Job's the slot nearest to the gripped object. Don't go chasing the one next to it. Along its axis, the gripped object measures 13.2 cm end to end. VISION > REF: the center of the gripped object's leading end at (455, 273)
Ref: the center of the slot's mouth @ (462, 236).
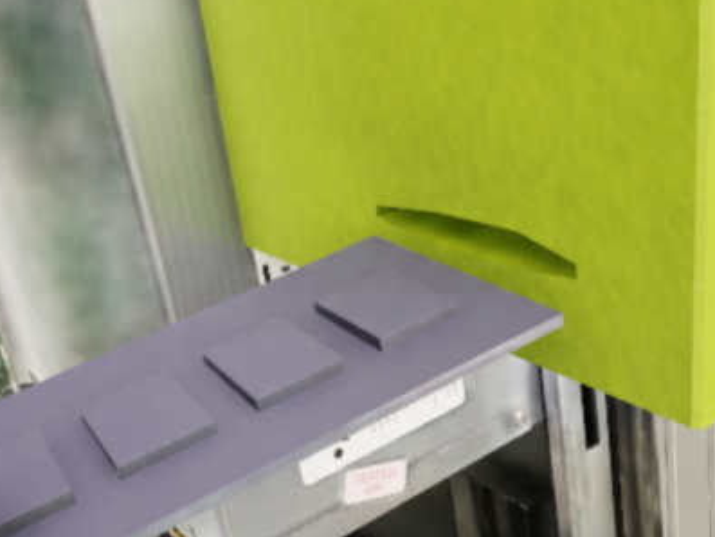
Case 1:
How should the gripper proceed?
Tilt the gripped object's tail end 6 degrees toward the viewer, pivoting on its leading end. Move the gripped object 3.5 mm toward the top of the picture and 3.1 mm away from the viewer. Then slide it straight in.
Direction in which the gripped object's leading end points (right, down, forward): [0.89, -0.37, 0.28]
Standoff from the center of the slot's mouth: 5.6 mm
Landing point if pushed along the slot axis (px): (493, 256)
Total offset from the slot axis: 4.6 mm
